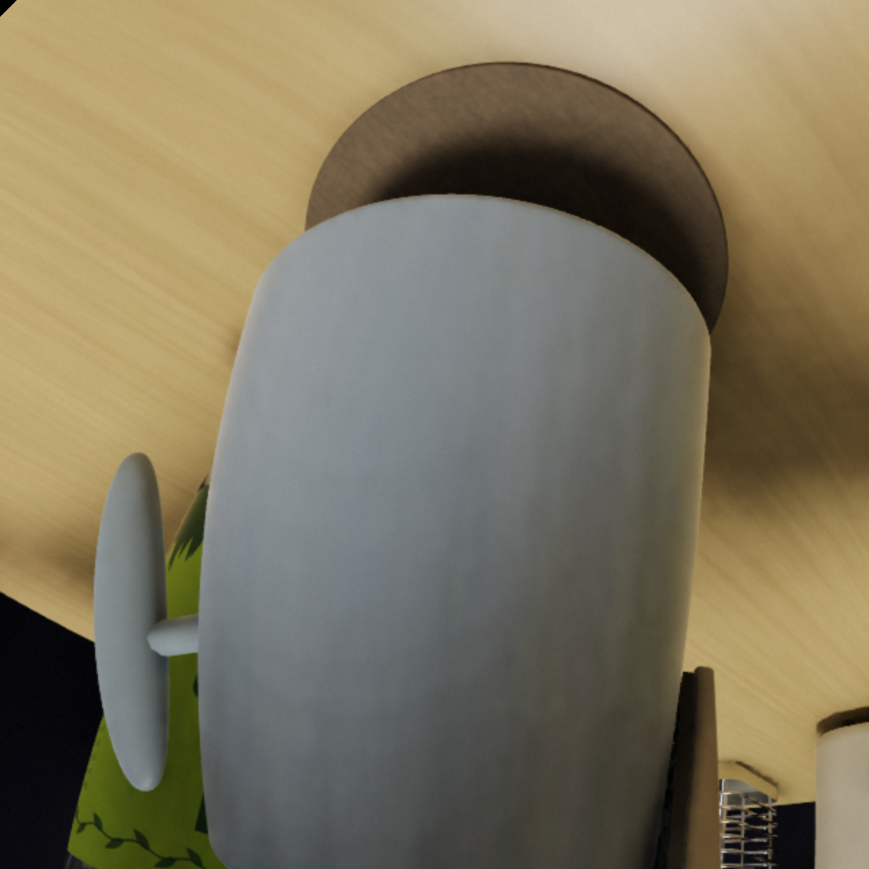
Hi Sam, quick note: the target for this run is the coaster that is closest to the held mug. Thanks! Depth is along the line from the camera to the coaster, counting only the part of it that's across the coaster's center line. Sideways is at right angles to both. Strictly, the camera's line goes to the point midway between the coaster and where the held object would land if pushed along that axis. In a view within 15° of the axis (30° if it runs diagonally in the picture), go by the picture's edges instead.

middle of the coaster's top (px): (502, 274)
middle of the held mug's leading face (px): (477, 348)
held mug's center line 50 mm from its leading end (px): (444, 598)
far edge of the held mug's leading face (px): (428, 425)
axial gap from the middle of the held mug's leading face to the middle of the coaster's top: 28.6 mm
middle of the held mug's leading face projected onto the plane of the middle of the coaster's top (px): (510, 279)
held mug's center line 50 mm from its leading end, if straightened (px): (396, 553)
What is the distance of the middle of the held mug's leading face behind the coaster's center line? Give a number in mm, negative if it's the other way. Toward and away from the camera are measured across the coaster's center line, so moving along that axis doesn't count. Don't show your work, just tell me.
0.2
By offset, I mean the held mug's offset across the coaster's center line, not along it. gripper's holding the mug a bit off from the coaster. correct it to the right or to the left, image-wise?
to the left
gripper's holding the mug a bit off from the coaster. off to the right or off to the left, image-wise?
to the right
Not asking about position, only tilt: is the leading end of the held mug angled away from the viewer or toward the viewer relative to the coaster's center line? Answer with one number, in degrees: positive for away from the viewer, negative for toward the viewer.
-19
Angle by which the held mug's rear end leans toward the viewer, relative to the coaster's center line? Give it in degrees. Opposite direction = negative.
-19
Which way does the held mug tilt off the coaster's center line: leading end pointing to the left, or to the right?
left
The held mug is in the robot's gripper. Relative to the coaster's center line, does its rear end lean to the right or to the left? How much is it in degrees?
right, 13°
